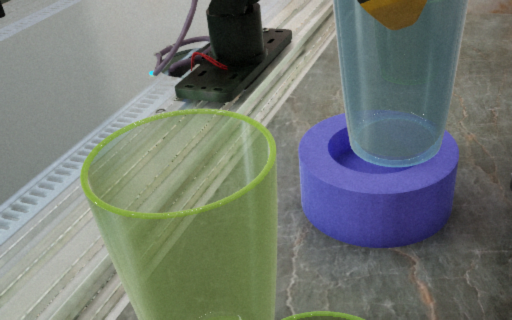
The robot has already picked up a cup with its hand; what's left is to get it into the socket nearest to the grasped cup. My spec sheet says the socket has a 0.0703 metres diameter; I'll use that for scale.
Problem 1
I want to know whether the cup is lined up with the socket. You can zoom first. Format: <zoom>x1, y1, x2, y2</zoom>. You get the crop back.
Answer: <zoom>282, 0, 512, 230</zoom>
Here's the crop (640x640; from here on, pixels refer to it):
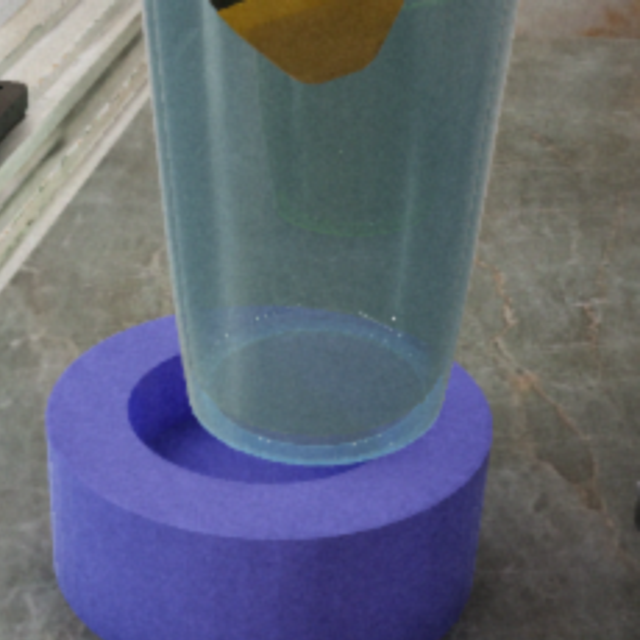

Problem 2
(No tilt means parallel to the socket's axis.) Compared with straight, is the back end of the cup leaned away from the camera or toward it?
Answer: Toward the camera

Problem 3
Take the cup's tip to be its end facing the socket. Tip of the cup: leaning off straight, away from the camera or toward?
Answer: Away

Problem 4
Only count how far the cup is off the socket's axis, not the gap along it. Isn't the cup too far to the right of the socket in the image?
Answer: Yes

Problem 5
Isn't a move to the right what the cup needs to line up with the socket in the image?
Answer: No

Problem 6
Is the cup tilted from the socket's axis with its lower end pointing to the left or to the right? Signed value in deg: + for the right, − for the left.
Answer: +1

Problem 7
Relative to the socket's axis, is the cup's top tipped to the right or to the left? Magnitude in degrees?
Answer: Left, 1°
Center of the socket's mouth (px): (262,406)
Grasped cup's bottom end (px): (313,393)
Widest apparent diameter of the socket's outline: 275 px
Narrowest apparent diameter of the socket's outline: 143 px
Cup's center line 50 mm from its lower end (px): (318,222)
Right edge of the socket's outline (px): (403,412)
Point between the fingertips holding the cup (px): (311,11)
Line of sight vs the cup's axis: 55°
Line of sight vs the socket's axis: 58°
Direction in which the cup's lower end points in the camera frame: [0.12, 0.80, 0.58]
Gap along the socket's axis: 0.37 cm
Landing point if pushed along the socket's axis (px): (312,405)
